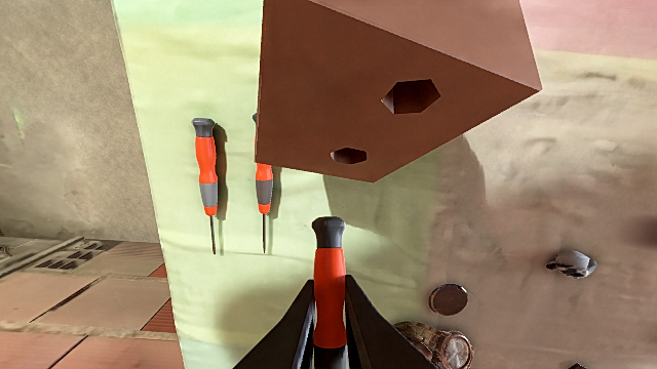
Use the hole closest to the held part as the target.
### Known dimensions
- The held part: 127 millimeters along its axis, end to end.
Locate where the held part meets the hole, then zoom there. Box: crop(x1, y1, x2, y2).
crop(190, 109, 450, 369)
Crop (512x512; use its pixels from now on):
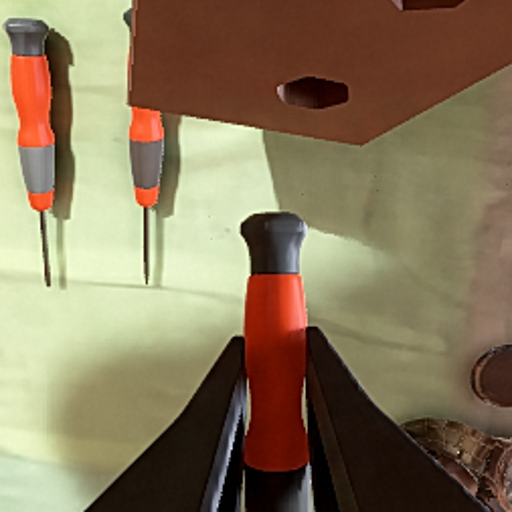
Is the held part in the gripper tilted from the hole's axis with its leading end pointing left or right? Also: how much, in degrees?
4.2 deg left
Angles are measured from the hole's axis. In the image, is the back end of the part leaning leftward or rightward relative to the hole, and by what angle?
Rightward, 4.2°
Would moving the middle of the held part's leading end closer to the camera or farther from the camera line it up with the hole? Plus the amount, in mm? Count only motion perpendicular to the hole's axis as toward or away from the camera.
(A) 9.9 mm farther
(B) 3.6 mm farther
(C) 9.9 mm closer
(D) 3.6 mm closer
C
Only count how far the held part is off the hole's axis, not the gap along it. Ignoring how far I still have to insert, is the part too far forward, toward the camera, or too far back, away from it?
It's too far back.
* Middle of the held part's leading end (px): (273, 214)
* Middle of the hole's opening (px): (313, 94)
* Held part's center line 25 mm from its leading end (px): (275, 320)
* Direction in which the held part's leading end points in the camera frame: [-0.01, -0.96, 0.29]
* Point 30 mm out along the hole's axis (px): (308, 214)
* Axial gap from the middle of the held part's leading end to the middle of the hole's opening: 28.8 mm
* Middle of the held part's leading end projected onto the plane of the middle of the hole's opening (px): (280, 108)
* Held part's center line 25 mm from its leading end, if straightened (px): (267, 320)
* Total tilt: 4.3 deg
